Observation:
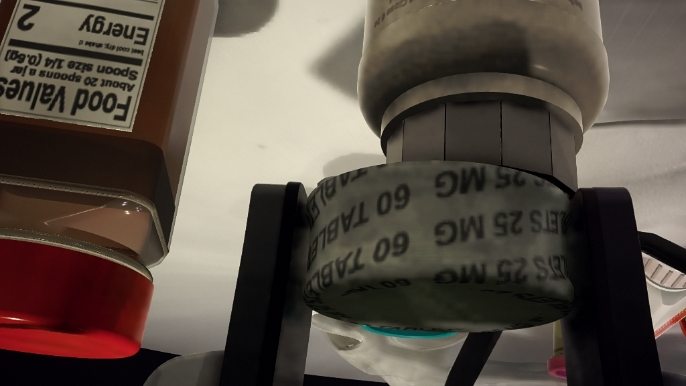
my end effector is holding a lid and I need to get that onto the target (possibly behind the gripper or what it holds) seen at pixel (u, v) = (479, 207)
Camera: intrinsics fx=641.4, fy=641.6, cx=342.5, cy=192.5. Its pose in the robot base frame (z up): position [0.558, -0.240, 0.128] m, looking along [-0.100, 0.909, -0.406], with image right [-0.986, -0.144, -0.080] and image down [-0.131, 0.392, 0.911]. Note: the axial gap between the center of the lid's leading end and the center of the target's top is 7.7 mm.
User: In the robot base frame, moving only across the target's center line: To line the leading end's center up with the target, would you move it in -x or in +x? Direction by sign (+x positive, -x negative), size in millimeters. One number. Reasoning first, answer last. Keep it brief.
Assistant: Move right ≈ 7.2 mm, along [-0.95, -0.30, 0.00]
Move away from the camera ≈ 15.3 mm, along [-0.30, 0.95, 0.00]
x: 7.2 × -0.95 + 15.3 × -0.3 = -11.4 mm
Answer: -11.4
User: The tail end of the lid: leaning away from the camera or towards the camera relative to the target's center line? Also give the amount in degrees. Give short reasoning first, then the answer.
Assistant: Leading end at (434, 213)
10 mm back along its center line: (434, 277)
If it were straight, that would be at (433, 276)
The difference has a component of 1.0 px away from the camera
At about 2.02 px/mm, that's 1.0 / 2.02 = 0.5 mm
Its tail end leans asin(0.5 / 10) = 3° that way, so its leading end points towards the camera
Answer: away, 3°
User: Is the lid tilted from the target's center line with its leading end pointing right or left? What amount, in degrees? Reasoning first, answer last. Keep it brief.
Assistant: Leading end at (434, 213)
10 mm back along its center line: (434, 277)
If it were straight, that would be at (433, 276)
The difference has a component of 0.9 px right
At about 6.84 px/mm, that's 0.9 / 6.84 = 0.1 mm
Its tail end leans asin(0.1 / 10) = 1° that way, so its leading end points left
Answer: left, 1°
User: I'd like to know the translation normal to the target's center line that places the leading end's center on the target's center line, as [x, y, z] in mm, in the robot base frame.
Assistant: [-11.5, 12.4, 0.0]
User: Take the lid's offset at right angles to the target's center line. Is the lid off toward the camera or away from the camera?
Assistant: toward the camera
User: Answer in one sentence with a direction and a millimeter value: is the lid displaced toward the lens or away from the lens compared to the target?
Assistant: It is displaced 15.3 mm toward the lens.
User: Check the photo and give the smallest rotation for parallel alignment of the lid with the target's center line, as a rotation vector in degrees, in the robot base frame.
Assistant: [2, 2, 0]
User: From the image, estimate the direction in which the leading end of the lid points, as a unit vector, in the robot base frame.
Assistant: [0.03, -0.04, -1.00]
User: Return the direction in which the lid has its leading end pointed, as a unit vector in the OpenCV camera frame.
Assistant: [0.06, -0.93, 0.36]
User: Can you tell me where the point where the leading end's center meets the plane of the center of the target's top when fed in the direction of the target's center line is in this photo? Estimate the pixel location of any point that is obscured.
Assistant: (435, 168)
